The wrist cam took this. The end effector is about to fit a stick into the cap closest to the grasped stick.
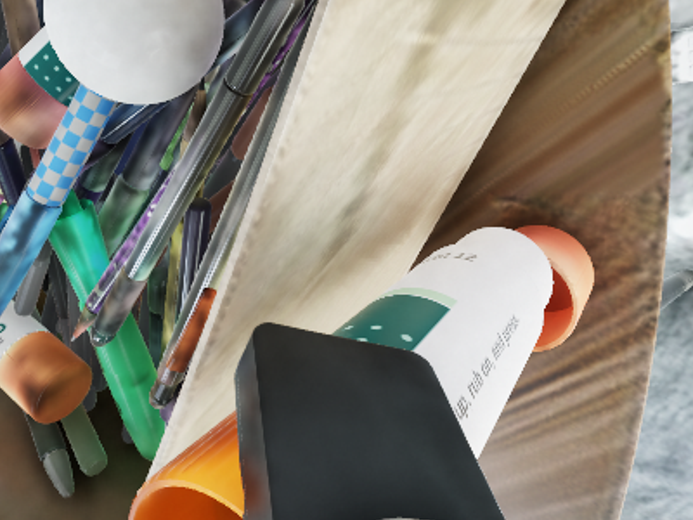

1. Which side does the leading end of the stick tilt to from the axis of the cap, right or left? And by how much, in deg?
Left, 2°
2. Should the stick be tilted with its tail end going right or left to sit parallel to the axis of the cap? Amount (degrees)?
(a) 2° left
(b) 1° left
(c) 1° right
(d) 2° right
a
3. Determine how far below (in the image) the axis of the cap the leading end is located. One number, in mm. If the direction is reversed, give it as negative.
-7
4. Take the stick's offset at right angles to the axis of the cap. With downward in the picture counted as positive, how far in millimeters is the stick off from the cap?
-7 mm
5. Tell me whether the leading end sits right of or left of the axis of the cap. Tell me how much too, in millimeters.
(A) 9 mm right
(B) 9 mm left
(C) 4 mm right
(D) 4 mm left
D
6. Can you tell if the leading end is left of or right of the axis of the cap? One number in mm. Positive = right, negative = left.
-4
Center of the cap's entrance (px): (518, 300)
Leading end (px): (498, 275)
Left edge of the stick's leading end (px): (448, 265)
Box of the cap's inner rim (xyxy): [468, 252, 573, 347]
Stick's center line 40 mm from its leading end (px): (439, 346)
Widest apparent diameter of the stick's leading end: 108 px
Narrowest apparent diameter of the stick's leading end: 92 px
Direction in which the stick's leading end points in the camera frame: [0.57, -0.20, 0.80]
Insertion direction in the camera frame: [0.59, -0.20, 0.78]
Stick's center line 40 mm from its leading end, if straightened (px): (433, 345)
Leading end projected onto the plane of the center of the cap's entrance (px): (505, 268)
